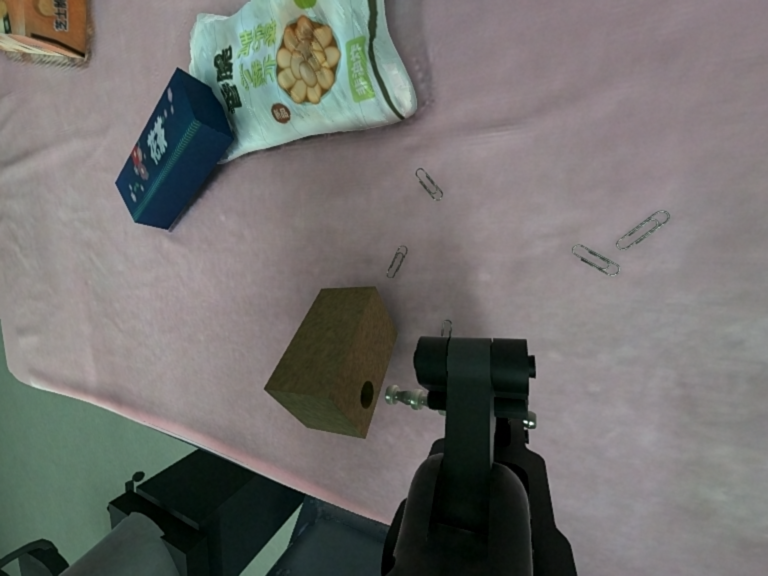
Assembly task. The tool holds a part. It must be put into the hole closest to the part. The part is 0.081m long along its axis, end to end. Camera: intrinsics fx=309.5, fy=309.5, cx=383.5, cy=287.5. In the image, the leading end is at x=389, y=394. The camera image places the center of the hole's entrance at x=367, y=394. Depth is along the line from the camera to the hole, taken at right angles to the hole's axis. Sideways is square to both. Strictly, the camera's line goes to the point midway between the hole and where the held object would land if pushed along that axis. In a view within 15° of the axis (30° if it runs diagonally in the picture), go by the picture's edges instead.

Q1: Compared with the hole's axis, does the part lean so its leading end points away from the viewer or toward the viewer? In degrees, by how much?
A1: away, 5°
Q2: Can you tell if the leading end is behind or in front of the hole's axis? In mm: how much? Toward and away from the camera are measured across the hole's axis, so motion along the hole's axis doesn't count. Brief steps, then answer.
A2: Leading end at x=389, y=394, hole at x=367, y=394
Gap along the axis ≈ 15.7 mm
Pushed straight in, it lands at x=366, y=391
Its miss has a component of 1.3 px toward the viewer
Scale that way ≈ 0.73 px/mm
Offset = 1.3 / 0.73 = 1.8 mm
Answer: in front, 1.8 mm
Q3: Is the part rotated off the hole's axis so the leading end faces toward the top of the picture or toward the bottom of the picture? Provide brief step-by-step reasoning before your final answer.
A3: Leading end at x=389, y=394
50 mm back along its center line: x=471, y=409
If it were straight, that would be at x=473, y=404
The difference has a component of 5.2 px toward the bottom of the picture
At about 1.99 px/mm, that's 5.2 / 1.99 = 2.6 mm
Its rear end leans asin(2.6 / 50) = 3° that way, so its leading end points toward the top of the picture
Answer: up
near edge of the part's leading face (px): x=384, y=393
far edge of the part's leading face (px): x=393, y=394
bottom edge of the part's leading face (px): x=387, y=404
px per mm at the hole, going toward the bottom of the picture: 1.7
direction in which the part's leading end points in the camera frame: [-0.86, 0.01, 0.50]
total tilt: 5°
